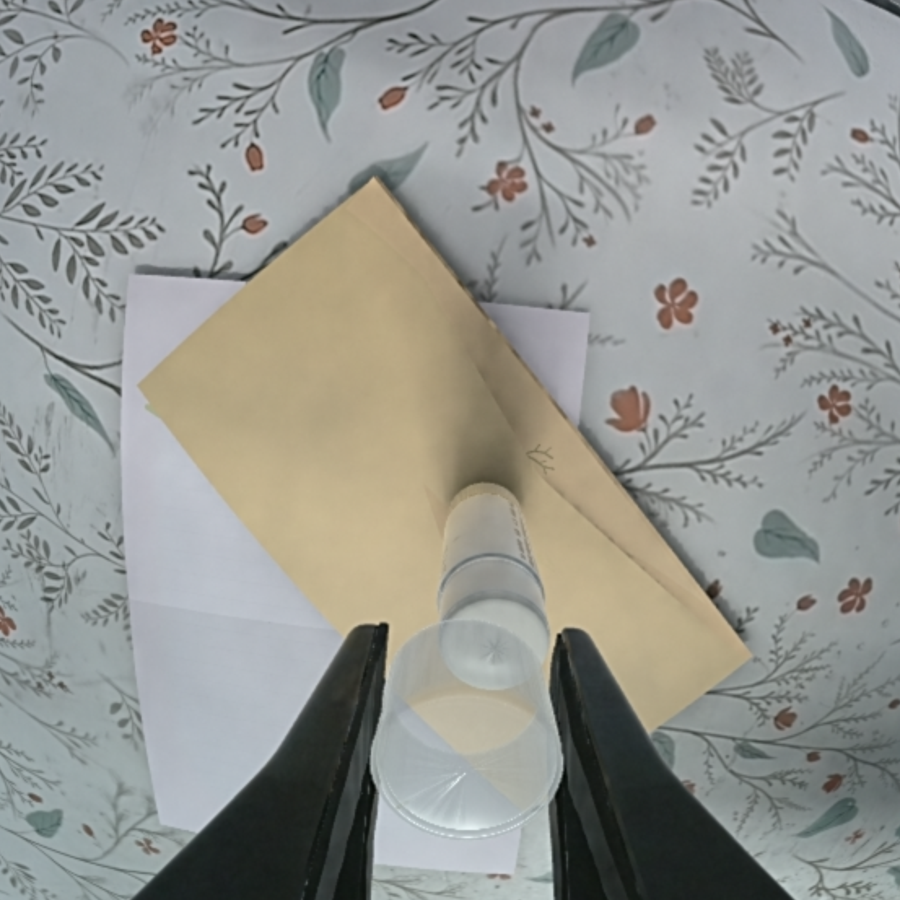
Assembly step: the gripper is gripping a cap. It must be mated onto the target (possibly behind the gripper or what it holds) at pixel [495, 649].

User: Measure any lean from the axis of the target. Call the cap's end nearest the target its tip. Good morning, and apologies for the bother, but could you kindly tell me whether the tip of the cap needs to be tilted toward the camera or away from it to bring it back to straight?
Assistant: Toward
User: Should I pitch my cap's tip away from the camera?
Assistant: No.
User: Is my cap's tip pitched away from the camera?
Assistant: Yes.
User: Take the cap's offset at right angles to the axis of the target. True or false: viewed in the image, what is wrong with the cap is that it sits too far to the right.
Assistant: False
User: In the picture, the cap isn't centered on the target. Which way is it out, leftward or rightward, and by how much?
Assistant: Leftward, 5.6 mm
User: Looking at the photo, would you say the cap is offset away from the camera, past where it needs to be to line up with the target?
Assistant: No
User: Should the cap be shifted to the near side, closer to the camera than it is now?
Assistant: No
